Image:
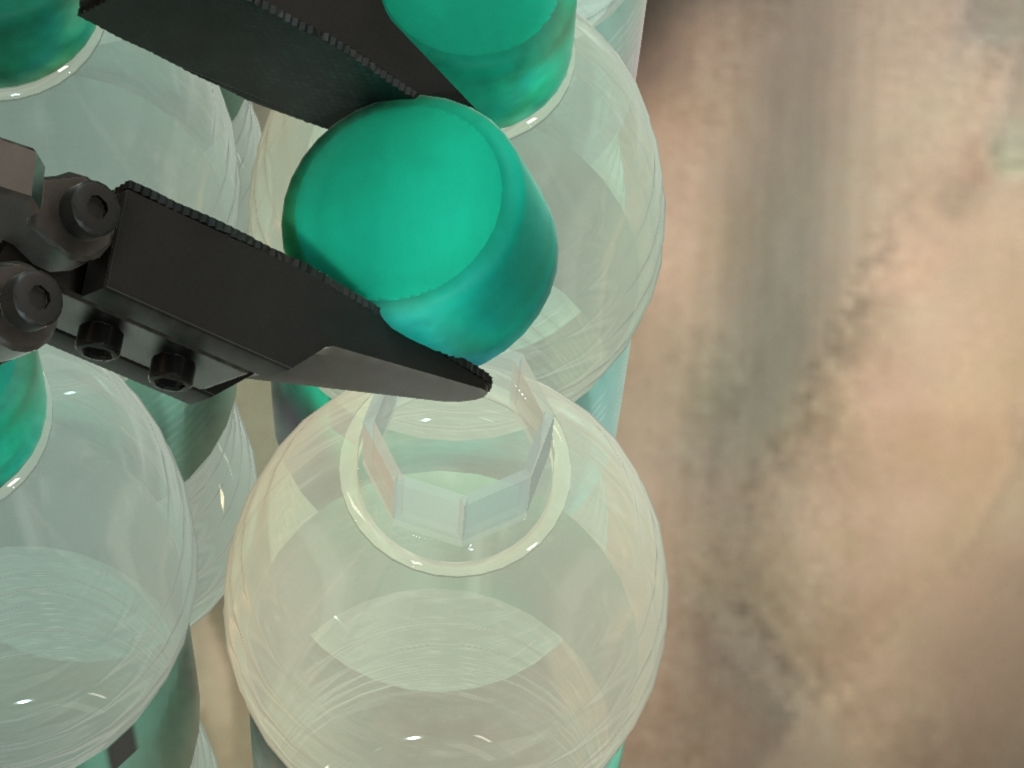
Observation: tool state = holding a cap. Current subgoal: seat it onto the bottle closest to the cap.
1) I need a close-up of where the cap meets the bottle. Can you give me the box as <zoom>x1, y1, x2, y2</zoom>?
<zoom>160, 110, 670, 620</zoom>
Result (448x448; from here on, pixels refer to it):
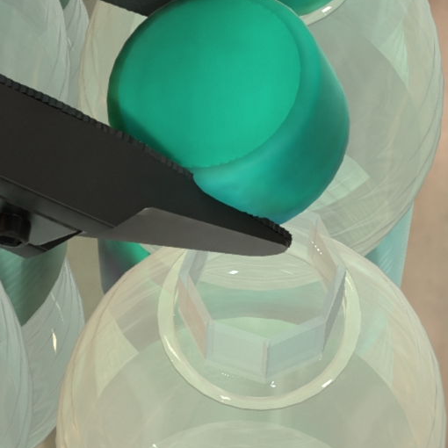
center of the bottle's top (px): (262, 270)
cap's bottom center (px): (244, 136)
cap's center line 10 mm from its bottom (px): (224, 105)
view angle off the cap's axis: 30°
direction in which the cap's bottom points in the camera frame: [0.26, 0.39, 0.89]
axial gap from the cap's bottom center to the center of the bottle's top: 37.0 mm
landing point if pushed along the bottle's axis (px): (238, 247)
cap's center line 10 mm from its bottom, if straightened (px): (246, 102)
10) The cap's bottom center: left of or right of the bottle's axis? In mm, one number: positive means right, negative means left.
-3.8
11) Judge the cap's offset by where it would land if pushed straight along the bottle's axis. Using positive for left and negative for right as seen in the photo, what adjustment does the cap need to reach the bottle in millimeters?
-3.8 mm
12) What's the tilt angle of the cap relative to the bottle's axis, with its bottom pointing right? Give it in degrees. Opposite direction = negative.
17
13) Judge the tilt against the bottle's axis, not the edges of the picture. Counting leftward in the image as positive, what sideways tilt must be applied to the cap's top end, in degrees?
-17°
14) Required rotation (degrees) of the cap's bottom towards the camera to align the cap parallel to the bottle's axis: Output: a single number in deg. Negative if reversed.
2
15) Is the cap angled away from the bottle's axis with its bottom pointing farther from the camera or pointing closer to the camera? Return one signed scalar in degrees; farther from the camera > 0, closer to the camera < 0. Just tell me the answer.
2
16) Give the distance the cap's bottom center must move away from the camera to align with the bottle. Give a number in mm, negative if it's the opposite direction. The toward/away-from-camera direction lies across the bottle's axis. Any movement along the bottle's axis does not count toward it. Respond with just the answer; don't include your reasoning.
-3.5
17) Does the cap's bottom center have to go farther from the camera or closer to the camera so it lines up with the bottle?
closer
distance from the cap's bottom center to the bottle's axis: 5.2 mm
